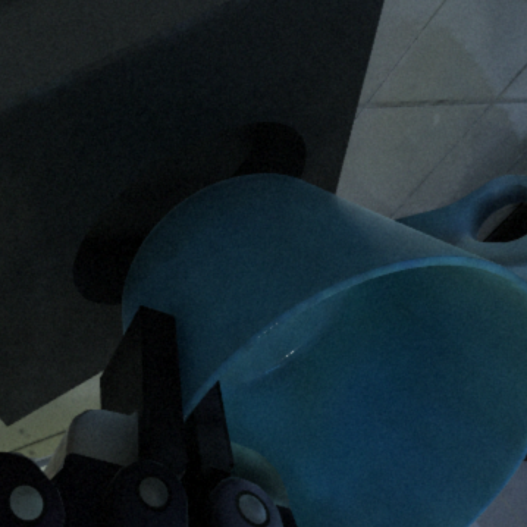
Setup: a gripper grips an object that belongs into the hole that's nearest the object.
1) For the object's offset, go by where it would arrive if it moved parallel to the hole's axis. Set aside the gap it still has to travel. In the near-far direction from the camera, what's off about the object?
It's too far from the camera.
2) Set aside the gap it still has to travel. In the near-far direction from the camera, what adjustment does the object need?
Move it nearer the camera.
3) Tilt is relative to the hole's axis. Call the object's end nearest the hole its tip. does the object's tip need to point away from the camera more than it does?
no
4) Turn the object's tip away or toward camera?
toward
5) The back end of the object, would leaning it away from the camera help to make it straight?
Yes
